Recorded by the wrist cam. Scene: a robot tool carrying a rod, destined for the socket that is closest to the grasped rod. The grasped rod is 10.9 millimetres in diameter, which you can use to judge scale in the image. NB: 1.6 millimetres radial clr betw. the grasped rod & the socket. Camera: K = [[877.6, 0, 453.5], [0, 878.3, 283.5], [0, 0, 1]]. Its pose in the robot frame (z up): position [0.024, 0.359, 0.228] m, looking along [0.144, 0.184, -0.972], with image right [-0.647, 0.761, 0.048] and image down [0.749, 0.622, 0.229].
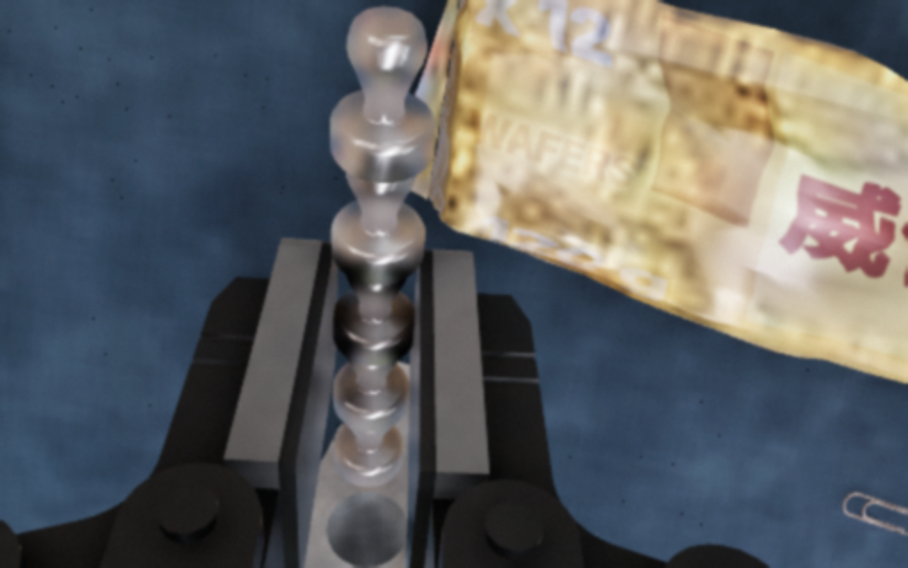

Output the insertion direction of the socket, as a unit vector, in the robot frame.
[0.66, 0.49, -0.57]
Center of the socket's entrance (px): (367, 528)
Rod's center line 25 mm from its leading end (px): (372, 364)
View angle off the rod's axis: 31 deg
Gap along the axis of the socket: 20.9 mm

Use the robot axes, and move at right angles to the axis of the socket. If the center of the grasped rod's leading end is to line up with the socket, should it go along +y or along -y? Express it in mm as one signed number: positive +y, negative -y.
0.7
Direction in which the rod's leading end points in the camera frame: [-0.10, 0.67, 0.74]
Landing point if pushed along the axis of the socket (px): (366, 520)
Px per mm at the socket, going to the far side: 5.3

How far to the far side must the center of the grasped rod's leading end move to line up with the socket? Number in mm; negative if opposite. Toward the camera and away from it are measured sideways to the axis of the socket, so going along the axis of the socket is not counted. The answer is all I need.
-1.6

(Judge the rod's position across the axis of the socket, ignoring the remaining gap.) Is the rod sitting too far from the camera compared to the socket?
Yes
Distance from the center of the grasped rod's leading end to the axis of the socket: 1.6 mm
